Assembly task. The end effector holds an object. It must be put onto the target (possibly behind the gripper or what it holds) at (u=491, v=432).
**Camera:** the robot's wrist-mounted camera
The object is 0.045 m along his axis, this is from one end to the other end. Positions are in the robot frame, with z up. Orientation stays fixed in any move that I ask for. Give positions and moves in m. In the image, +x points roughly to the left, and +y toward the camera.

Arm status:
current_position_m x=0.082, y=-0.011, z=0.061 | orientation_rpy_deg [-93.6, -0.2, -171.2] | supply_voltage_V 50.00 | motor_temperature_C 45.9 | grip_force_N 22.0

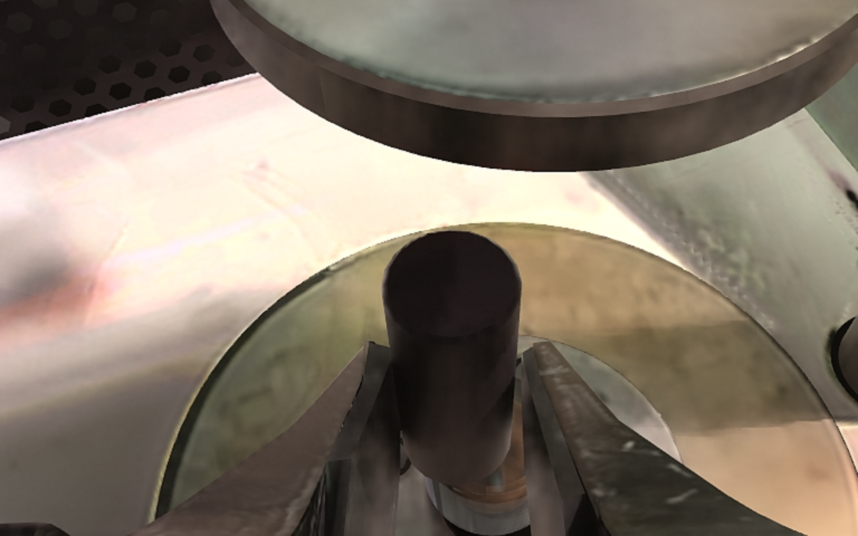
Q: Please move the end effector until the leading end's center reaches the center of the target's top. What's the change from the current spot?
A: x=-0.005, y=-0.004, z=-0.006
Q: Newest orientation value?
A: [-93.6, -0.2, -171.2]
